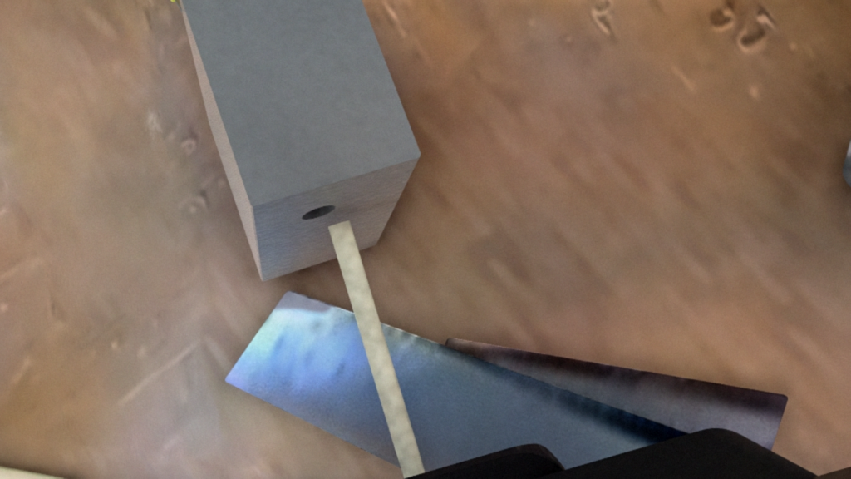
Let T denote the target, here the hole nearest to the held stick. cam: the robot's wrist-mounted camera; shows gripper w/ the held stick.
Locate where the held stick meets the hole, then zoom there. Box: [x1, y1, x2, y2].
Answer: [230, 170, 400, 340]
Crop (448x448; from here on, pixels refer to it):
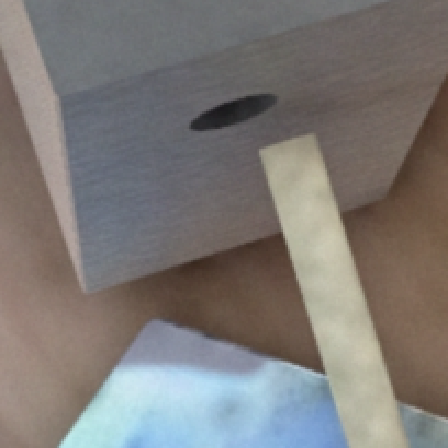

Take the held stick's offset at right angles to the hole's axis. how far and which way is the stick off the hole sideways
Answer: 3.2 mm right

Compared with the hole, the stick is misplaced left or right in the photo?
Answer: Right

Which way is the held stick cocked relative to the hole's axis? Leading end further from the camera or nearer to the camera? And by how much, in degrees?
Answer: 10° nearer

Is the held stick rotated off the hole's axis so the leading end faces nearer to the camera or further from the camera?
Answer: Nearer

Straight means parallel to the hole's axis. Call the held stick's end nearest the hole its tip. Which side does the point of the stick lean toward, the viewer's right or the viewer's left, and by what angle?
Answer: The viewer's right, 3°

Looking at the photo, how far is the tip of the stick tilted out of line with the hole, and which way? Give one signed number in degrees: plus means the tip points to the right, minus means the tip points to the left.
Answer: 3°

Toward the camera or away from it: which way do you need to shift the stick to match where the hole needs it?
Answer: Toward

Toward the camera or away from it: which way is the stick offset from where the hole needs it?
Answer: Away

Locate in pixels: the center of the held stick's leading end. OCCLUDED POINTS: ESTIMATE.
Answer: (286, 142)

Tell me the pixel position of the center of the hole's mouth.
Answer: (234, 112)

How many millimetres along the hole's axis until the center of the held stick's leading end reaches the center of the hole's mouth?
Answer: 2.4 mm

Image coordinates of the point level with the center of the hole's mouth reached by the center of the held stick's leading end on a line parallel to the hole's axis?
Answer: (277, 114)

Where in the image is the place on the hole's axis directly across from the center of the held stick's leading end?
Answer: (244, 140)

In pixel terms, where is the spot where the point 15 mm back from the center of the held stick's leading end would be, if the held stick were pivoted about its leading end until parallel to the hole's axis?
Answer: (348, 313)
